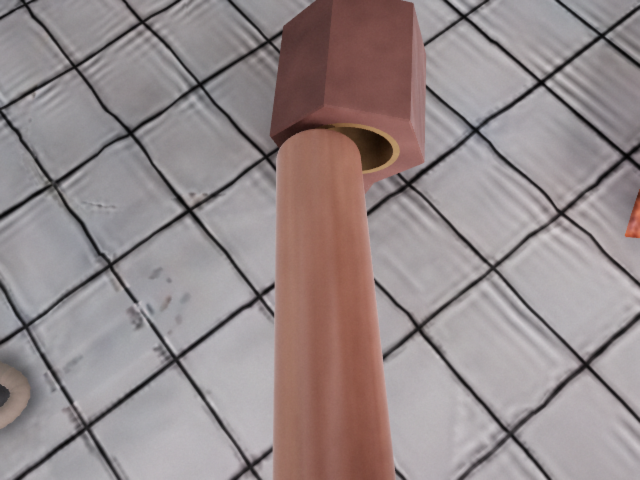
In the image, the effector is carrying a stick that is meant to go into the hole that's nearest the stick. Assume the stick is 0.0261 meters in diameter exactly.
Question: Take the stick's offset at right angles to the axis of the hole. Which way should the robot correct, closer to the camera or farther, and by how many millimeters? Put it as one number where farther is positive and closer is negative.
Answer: +5.0 mm
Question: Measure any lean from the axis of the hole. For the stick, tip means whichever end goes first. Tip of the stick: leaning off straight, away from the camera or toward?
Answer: Away
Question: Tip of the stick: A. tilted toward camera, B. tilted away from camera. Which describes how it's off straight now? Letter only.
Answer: B
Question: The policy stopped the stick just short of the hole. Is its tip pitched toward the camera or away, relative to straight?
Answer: Its tip is pitched away from the camera.
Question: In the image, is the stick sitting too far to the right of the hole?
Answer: No
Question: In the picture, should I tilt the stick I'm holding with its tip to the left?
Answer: No
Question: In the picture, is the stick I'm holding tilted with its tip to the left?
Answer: Yes
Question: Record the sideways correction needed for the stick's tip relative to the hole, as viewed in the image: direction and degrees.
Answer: Right, 6°
